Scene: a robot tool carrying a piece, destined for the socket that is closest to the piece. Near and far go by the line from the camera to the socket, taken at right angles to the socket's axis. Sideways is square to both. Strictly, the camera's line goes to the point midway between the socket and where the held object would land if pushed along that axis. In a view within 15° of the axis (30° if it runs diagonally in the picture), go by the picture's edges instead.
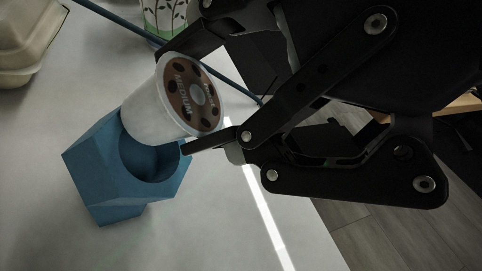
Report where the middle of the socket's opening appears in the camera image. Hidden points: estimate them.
[153, 149]
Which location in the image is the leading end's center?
[147, 119]
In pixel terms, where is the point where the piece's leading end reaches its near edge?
[123, 128]
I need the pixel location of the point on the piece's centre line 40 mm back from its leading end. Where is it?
[191, 97]
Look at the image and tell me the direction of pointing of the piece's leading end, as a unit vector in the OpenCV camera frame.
[-0.83, 0.28, 0.47]
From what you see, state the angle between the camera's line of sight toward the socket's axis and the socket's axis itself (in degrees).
38°
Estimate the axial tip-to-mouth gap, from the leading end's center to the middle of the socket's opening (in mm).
2.6 mm
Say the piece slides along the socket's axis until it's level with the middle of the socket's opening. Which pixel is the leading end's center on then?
[145, 120]
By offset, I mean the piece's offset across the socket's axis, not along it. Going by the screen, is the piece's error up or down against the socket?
The error is up on the screen.
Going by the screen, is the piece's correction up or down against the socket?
The correction is down on the screen.
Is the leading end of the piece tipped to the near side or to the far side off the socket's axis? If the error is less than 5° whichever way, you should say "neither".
neither
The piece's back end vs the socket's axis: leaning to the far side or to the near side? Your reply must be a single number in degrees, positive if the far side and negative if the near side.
+1
